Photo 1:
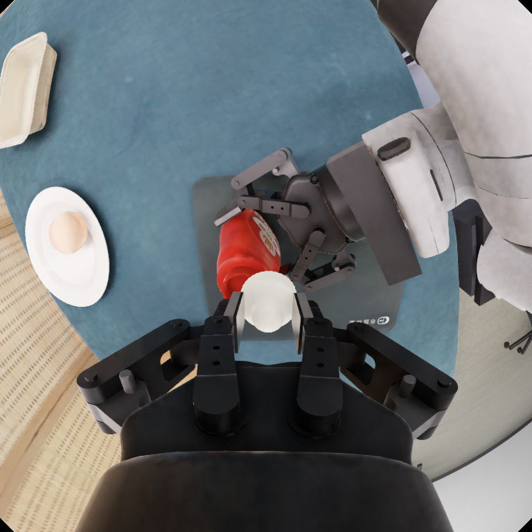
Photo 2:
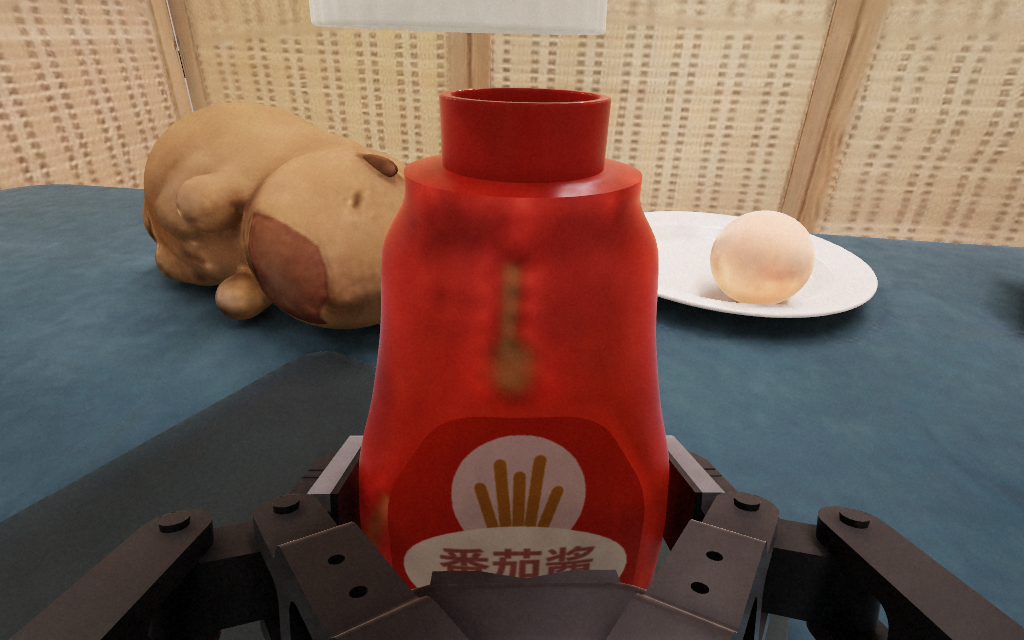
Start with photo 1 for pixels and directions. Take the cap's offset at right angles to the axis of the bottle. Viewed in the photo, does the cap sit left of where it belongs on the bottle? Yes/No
No
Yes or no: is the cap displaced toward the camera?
Yes
